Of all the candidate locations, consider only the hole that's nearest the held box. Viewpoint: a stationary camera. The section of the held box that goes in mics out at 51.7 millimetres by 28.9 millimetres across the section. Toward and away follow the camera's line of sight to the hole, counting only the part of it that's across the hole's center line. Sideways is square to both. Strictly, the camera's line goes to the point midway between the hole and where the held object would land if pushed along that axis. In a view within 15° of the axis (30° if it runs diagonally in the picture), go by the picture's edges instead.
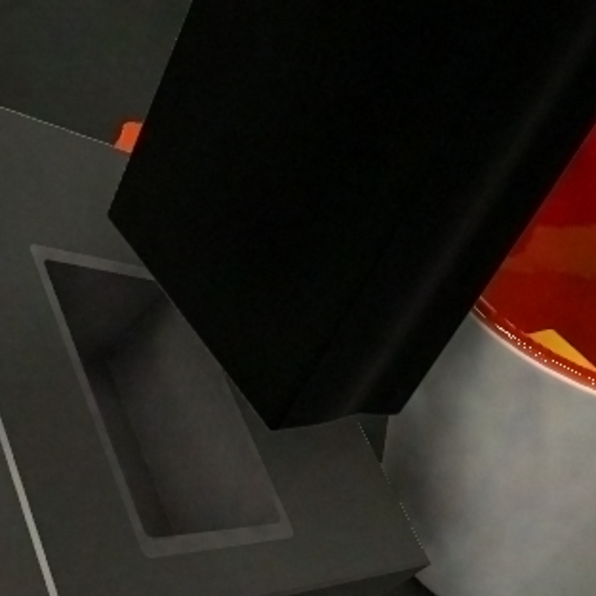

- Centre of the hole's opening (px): [164, 392]
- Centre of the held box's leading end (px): [249, 317]
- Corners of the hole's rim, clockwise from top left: [41, 257], [177, 285], [283, 523], [146, 538]
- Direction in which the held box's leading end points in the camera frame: [-0.47, 0.75, 0.47]
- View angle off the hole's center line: 53°
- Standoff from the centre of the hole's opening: 20 mm
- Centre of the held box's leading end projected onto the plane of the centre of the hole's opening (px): [175, 387]
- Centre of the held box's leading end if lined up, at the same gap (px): [238, 321]
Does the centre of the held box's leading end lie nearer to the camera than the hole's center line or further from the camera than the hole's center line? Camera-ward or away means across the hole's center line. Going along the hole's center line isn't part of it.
Further
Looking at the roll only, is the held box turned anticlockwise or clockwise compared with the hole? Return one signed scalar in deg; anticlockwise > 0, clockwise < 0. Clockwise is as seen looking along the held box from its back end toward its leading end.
1
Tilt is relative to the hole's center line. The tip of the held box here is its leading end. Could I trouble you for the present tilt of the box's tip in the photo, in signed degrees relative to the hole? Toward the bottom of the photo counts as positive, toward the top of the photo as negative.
+16°
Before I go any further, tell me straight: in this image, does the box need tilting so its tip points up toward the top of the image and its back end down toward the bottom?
Yes
